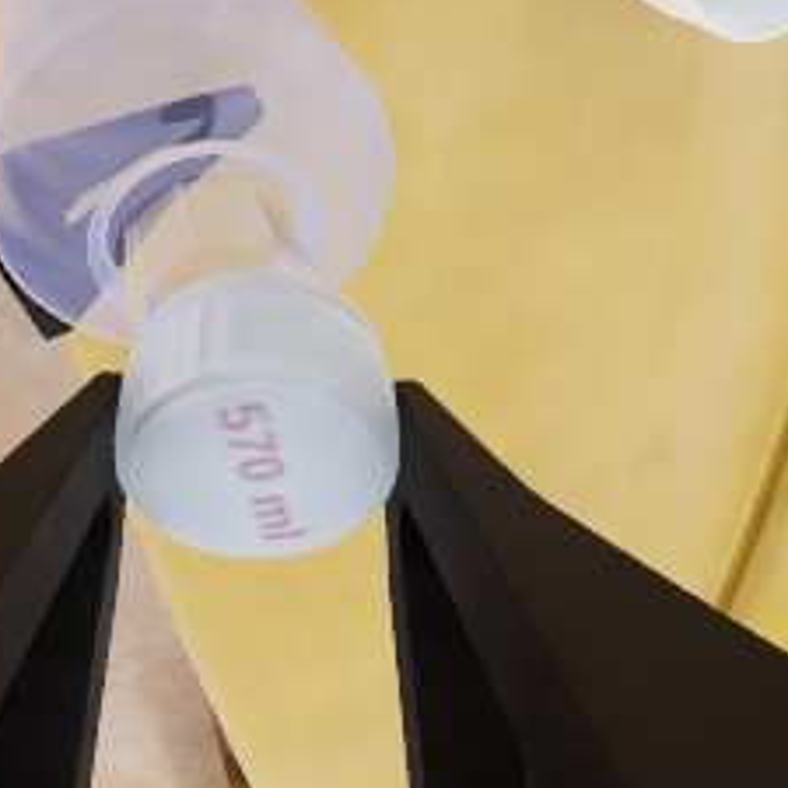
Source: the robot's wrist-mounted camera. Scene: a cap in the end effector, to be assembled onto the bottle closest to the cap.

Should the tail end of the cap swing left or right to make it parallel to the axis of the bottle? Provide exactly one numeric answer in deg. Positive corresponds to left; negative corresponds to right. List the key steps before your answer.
Leading end at (257,370)
10 mm back along its center line: (257,424)
If it were straight, that would be at (276,425)
The difference has a component of 18.0 px left
At about 8.38 px/mm, that's 18.0 / 8.38 = 2.1 mm
Its tail end leans asin(2.1 / 10) = 12° that way, so its leading end points right
=> -12
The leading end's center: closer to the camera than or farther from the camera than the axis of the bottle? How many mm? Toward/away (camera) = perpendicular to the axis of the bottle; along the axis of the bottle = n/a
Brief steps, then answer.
Leading end at (257,370), bottle at (228,313)
Gap along the axis ≈ 15.5 mm
Pushed straight on, it lands at (232,296)
Its miss has a component of 15.1 px closer to the camera
Scale that way ≈ 5.41 px/mm
Offset = 15.1 / 5.41 = 2.8 mm
=> Closer, 2.8 mm
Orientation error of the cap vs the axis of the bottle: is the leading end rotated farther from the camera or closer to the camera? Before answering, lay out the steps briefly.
If it were straight, the cap would be seen about 45° from end-on
It's seen about 41° from end-on
Its tail end leans 45 - 41 = 4° closer to the camera, so its leading end points farther from the camera
=> Farther
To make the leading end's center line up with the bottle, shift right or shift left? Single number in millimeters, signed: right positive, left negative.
-1.4
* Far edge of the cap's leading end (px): (283,455)
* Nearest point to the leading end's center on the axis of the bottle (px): (252,388)
